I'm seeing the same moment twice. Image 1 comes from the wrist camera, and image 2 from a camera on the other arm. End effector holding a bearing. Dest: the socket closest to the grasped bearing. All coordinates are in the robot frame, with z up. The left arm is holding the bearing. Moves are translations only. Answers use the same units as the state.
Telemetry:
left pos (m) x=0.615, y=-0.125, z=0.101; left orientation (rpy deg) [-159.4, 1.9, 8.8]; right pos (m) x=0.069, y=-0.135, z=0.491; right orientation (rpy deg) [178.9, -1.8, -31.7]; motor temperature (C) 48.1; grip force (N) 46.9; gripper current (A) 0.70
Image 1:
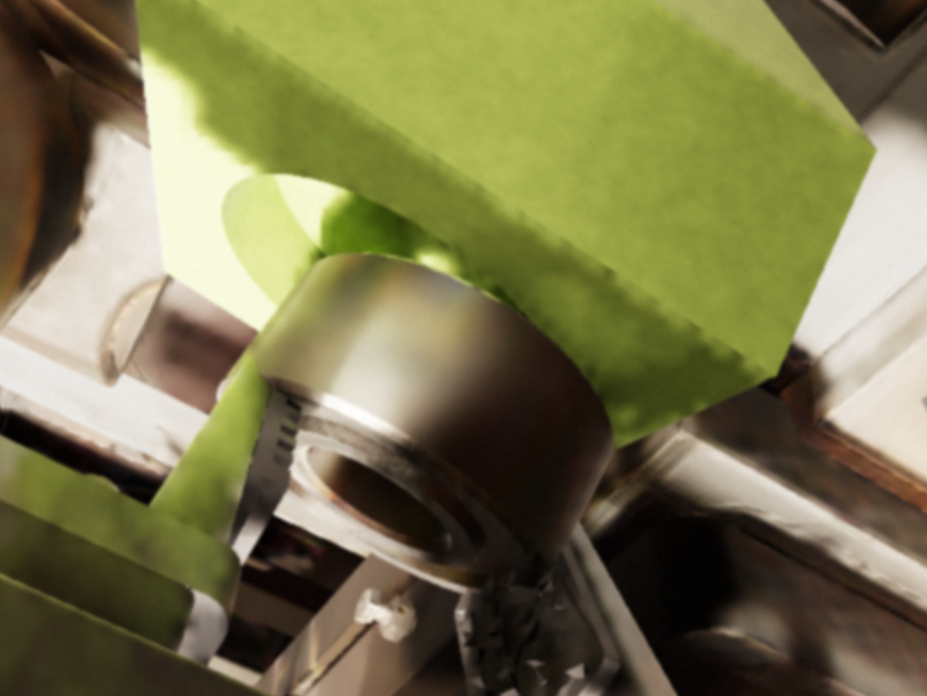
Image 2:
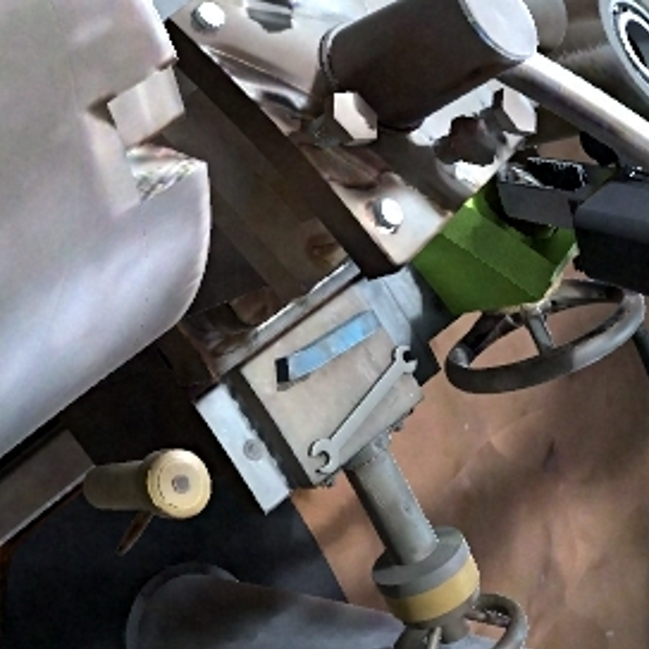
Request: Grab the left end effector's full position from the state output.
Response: x=0.615, y=-0.125, z=0.101

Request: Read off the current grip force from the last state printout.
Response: 46.9 N

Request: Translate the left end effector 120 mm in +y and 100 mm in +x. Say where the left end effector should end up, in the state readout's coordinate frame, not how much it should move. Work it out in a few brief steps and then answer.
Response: Now at x=0.615, y=-0.125, z=0.101
Move by x=0.100, y=0.120, z=0.000
x: 0.615 + 0.100 = 0.715
y: -0.125 + 0.120 = -0.005
z: 0.101 + 0.000 = 0.101
So: x=0.715, y=-0.005, z=0.101
